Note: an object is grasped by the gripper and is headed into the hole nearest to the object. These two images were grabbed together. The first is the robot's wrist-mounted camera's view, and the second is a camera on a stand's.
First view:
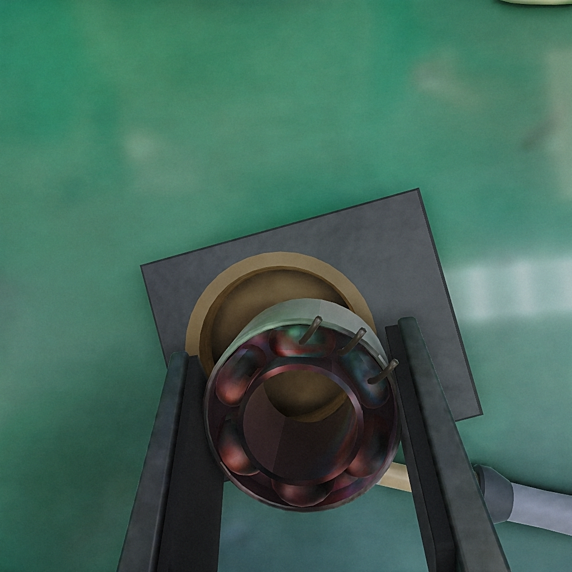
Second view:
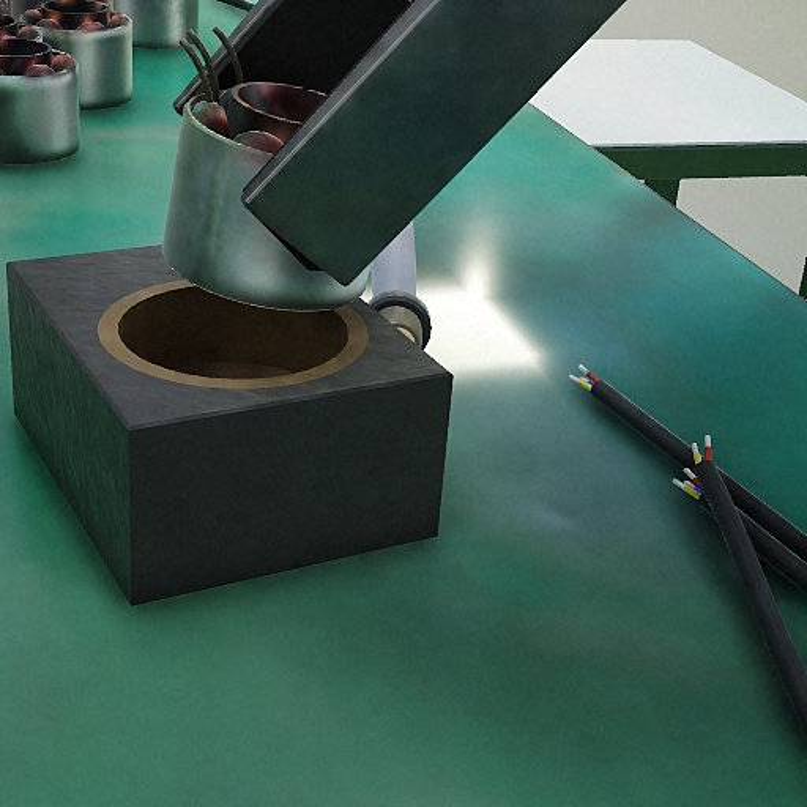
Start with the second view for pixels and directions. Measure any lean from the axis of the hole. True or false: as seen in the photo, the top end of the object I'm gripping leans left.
False

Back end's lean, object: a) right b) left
a

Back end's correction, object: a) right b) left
b

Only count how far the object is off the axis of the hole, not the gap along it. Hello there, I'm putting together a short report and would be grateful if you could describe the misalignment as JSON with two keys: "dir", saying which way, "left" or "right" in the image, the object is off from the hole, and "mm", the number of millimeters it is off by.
{"dir": "right", "mm": 6}

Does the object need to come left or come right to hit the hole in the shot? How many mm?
Left, 6 mm

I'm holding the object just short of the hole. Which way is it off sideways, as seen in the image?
Right.

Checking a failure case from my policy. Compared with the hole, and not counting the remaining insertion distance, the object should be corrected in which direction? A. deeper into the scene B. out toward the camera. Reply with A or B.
B

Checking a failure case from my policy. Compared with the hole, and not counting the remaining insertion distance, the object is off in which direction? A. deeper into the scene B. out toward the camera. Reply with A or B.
A

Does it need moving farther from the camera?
No.
